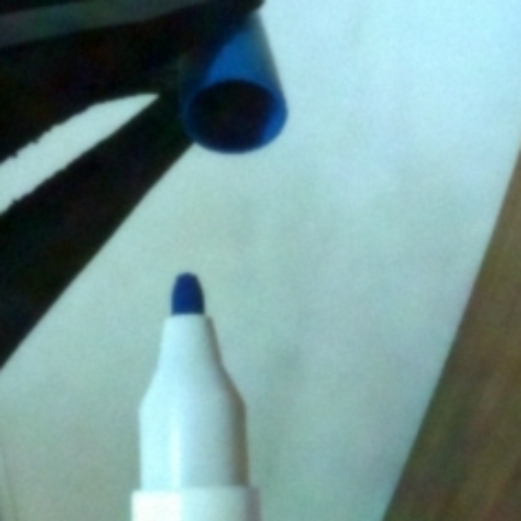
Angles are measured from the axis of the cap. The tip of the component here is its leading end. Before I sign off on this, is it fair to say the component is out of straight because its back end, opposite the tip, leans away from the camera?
Yes

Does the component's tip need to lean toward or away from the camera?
It needs to lean away from the camera.

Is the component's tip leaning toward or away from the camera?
It's leaning toward the camera.

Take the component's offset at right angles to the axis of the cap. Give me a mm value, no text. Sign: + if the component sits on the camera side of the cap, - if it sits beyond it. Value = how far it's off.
-4

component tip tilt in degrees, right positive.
2

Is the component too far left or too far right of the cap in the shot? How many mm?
Left, 8 mm

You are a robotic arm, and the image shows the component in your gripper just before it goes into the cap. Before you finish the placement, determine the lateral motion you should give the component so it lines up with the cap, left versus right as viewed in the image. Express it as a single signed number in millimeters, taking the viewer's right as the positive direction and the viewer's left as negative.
+8 mm

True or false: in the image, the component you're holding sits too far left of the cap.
True
